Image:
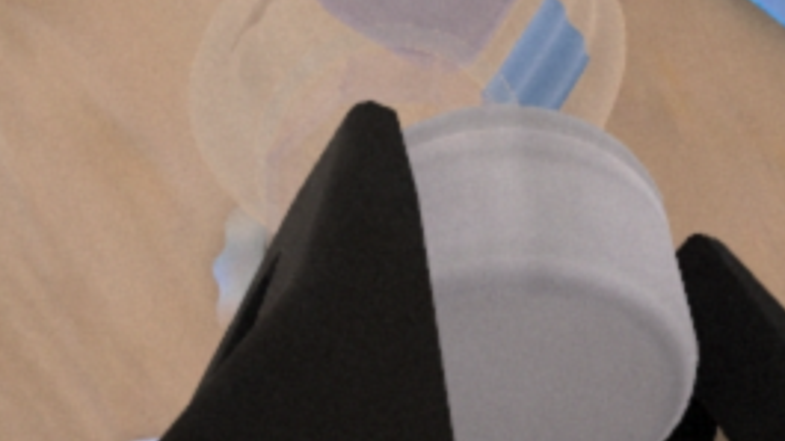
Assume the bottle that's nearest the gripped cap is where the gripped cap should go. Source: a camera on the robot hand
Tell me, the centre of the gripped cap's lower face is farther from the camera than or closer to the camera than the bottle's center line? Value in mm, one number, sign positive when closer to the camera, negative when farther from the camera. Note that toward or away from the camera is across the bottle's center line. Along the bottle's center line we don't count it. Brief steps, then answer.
Leading end at [497, 221], bottle at [388, 206]
Gap along the axis ≈ 8.2 mm
Pushed straight on, it lands at [495, 193]
Its miss has a component of 16.3 px closer to the camera
Scale that way ≈ 9.01 px/mm
Offset = 16.3 / 9.01 = 1.8 mm
Answer: 1.8
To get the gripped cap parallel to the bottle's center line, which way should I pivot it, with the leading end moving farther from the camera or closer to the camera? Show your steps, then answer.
If it were straight, the gripped cap would be seen about 21° from end-on
It's seen about 44° from end-on
Its back end leans 44 - 21 = 23° farther from the camera, so its leading end points closer to the camera
Answer: Farther
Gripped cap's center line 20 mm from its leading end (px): [506, 387]
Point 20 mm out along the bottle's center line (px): [374, 286]
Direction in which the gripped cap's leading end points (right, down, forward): [-0.08, -0.58, 0.81]
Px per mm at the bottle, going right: 9.6
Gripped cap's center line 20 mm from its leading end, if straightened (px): [506, 310]
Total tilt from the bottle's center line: 23°
